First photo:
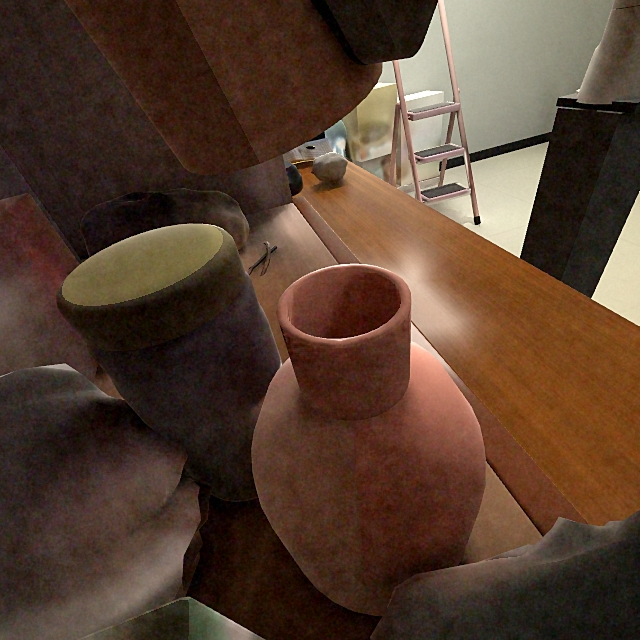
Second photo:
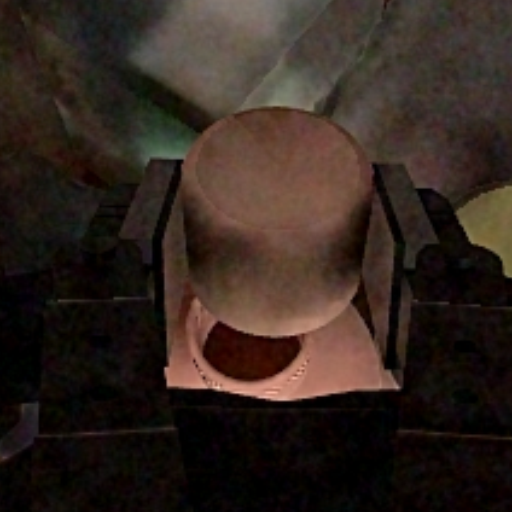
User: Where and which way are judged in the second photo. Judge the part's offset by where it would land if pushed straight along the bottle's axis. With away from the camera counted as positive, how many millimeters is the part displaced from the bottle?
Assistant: 3 mm

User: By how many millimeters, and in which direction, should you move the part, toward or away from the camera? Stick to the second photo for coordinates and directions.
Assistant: 3 mm toward the camera

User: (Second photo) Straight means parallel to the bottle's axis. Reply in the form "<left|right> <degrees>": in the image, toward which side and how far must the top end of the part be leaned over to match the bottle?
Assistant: left 2

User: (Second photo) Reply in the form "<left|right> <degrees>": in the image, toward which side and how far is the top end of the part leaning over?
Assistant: right 2

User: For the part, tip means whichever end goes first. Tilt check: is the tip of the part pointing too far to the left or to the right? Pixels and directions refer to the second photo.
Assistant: left

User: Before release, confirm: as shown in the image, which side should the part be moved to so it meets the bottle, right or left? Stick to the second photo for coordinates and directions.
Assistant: Left

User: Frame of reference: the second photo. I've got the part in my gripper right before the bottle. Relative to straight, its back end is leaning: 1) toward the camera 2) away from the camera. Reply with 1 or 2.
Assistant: 2

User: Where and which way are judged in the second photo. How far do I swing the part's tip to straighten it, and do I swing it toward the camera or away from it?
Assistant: 17°, away from the camera

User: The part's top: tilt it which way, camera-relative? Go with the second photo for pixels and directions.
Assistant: Toward the camera.
